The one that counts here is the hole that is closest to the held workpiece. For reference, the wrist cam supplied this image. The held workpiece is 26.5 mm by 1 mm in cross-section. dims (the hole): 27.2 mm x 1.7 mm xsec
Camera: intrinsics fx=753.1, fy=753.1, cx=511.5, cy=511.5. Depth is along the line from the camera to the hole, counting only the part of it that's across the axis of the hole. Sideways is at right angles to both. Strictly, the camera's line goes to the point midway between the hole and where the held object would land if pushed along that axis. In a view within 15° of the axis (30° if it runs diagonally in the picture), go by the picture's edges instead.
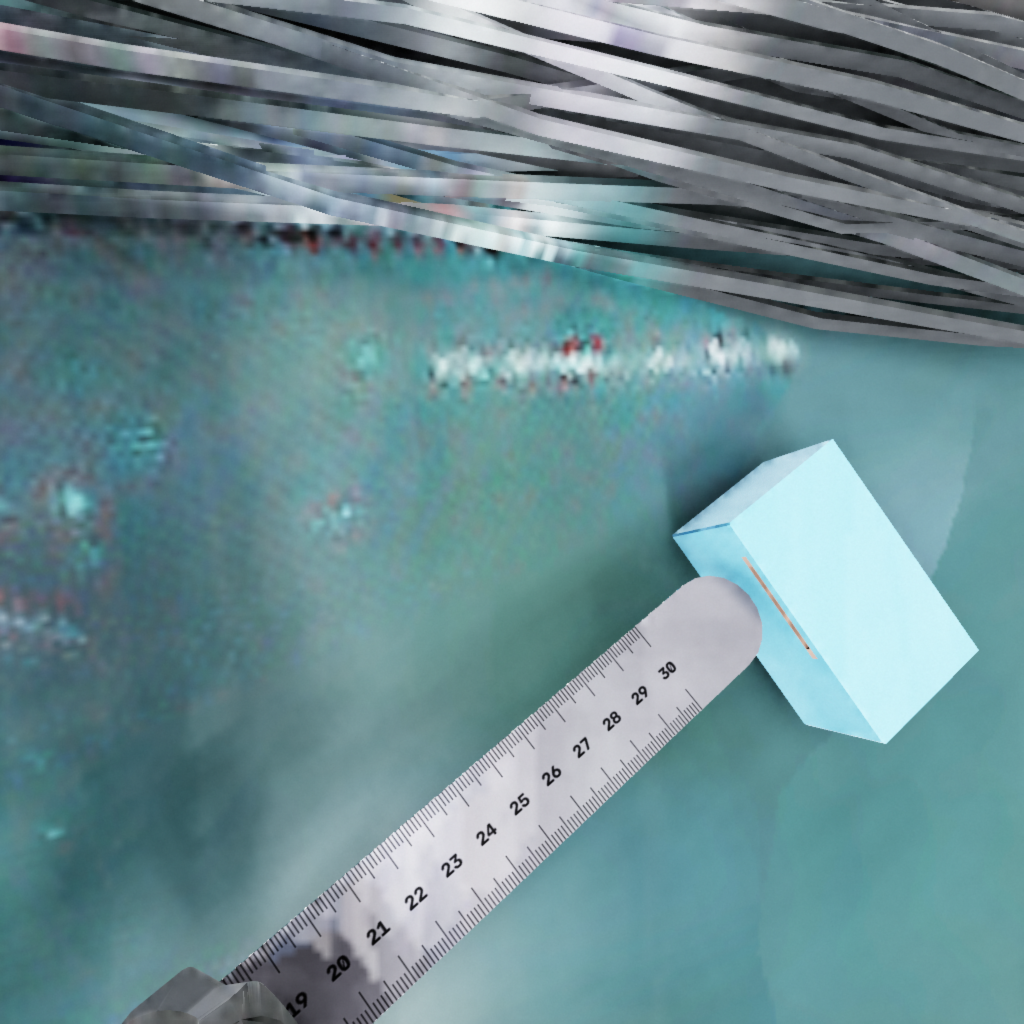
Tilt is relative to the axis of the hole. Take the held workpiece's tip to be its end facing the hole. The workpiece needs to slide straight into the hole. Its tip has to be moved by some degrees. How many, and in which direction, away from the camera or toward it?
5 degrees, toward the camera.

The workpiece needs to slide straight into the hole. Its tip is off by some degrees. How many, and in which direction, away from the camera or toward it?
5 degrees, away from the camera.

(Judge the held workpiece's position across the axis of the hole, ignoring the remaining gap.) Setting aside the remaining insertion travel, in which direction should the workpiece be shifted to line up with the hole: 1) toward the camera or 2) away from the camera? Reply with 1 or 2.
1

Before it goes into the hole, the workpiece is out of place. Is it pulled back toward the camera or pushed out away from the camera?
Pushed out

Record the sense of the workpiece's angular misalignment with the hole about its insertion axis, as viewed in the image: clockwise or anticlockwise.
anticlockwise

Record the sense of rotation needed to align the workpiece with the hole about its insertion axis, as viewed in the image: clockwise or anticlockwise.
clockwise
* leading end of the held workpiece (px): [748, 595]
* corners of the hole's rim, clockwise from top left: [748, 566], [752, 566], [810, 649], [806, 648]
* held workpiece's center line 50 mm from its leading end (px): [617, 713]
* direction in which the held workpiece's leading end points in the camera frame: [0.76, -0.55, 0.35]
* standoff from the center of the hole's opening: 0.0031 m
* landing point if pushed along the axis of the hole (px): [756, 588]
